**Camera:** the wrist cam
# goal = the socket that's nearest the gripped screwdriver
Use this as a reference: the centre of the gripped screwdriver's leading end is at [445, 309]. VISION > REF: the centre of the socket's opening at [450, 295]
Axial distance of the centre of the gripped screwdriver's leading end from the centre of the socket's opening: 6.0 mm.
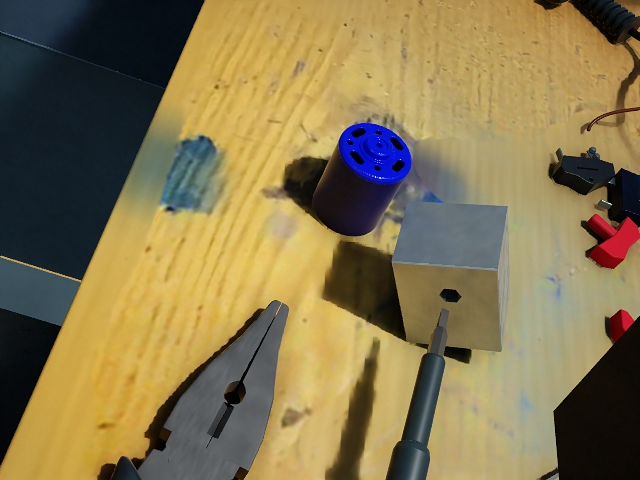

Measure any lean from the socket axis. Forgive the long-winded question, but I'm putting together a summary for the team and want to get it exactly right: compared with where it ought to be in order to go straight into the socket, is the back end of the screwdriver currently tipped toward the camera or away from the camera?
Away
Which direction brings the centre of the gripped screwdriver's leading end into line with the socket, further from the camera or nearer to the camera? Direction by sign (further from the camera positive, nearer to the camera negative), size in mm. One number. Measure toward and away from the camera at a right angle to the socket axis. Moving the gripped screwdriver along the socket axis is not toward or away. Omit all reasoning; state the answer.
0.4
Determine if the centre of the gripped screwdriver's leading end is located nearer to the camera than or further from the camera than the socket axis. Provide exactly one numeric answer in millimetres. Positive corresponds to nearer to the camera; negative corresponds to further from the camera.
0.4
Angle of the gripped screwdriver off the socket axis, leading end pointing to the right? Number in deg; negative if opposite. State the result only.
1
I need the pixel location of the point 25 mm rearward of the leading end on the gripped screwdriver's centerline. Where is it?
[428, 380]
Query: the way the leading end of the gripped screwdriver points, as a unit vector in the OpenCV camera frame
[0.29, -0.77, 0.57]
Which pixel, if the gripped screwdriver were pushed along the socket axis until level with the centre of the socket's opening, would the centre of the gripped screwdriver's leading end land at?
[448, 294]
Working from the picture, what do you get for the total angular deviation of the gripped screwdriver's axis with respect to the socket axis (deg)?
4 deg
